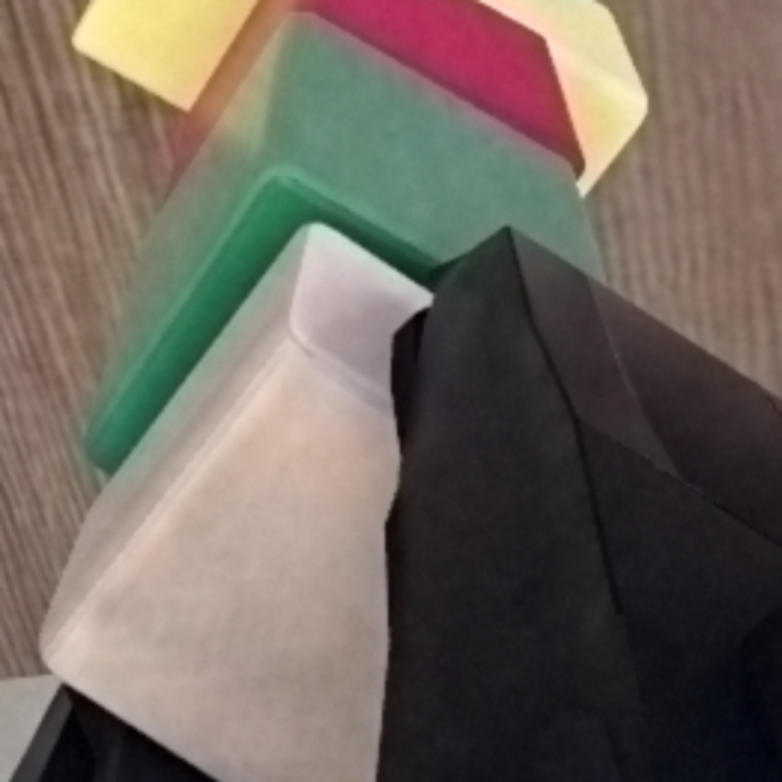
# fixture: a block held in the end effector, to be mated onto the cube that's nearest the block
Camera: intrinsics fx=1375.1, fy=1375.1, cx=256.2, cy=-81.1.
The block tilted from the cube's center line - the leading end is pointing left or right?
right
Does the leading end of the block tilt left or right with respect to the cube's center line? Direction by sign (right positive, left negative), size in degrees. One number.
4
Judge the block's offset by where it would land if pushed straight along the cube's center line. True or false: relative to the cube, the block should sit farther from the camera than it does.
False
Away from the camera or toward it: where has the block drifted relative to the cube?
Away from it
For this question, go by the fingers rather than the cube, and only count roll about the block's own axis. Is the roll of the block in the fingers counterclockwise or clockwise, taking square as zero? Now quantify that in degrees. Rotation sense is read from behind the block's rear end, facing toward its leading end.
counterclockwise, 1°
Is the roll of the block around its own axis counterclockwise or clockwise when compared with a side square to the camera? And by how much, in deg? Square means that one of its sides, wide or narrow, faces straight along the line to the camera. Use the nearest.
clockwise, 29°
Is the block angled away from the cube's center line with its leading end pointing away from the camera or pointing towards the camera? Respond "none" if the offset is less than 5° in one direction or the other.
none
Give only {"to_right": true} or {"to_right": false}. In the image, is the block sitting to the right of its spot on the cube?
{"to_right": true}
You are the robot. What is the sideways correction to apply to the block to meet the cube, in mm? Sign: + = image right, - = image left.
-2 mm
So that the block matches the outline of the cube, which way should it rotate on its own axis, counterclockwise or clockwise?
counterclockwise
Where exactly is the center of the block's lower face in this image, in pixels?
(379, 482)
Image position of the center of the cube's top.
(347, 419)
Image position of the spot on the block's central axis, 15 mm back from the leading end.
(363, 649)
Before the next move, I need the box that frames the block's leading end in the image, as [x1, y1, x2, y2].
[89, 206, 696, 732]
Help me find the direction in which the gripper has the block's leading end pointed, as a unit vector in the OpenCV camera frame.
[0.15, -0.26, 0.95]
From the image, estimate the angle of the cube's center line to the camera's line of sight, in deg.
39°
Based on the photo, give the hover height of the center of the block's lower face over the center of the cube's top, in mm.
3 mm
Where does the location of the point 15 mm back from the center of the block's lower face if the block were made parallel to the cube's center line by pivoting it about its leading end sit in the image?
(379, 663)
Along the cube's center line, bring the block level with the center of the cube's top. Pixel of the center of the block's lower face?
(379, 452)
